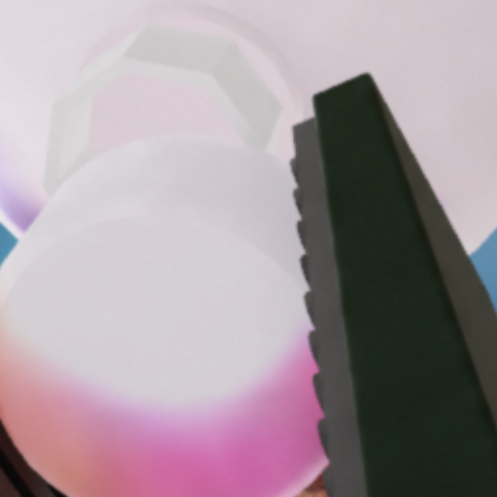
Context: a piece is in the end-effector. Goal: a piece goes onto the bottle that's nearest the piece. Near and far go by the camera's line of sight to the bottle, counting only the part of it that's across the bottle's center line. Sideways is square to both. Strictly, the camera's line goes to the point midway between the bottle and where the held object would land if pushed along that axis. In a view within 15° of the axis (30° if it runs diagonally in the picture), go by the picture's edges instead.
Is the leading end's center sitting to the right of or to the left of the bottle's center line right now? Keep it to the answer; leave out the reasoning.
Right
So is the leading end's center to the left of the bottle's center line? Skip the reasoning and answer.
No
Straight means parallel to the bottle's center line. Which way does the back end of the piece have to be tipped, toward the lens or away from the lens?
Away from the lens
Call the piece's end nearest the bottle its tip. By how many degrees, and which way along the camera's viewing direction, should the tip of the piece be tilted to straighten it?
5° toward the camera
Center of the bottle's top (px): [152, 167]
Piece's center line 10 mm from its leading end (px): [173, 339]
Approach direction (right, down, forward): [0.25, -0.25, 0.94]
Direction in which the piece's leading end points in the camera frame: [0.21, -0.18, 0.96]
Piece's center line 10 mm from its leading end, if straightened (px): [168, 348]
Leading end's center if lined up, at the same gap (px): [89, 275]
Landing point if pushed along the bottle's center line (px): [240, 180]
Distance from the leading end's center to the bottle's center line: 9 mm
